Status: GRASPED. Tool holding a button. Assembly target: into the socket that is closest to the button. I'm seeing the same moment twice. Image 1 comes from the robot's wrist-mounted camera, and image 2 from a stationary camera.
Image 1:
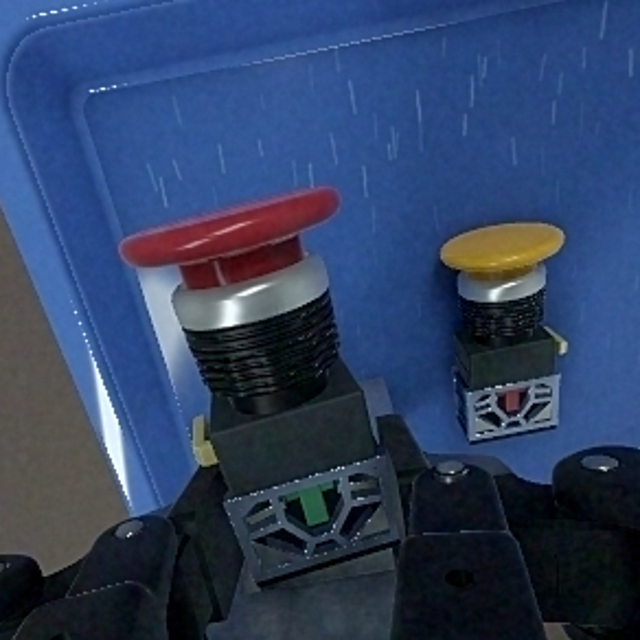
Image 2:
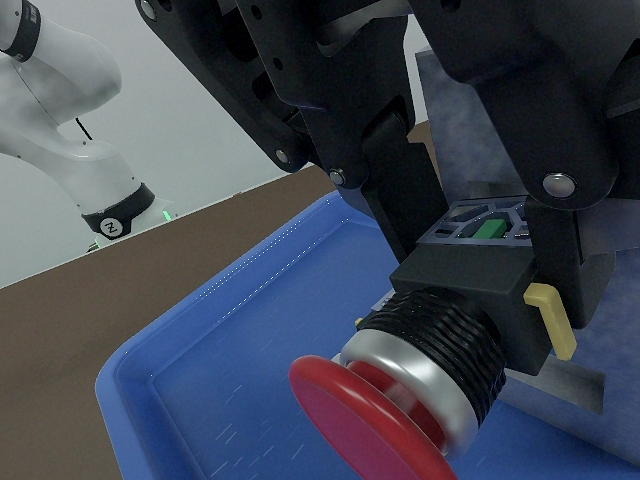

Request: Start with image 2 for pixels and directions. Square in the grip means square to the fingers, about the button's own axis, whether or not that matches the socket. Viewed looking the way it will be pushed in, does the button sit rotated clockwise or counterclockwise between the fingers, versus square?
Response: counterclockwise

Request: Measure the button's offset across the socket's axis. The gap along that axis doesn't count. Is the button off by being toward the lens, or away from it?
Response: Away from the lens, 2.6 mm.

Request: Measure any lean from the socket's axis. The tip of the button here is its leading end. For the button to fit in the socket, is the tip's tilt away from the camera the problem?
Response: Yes

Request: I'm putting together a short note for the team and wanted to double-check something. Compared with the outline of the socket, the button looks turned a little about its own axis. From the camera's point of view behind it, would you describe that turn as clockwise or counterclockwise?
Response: Counterclockwise

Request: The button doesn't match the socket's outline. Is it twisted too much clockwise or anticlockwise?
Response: anticlockwise

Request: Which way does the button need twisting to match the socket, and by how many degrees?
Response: Clockwise, 10°
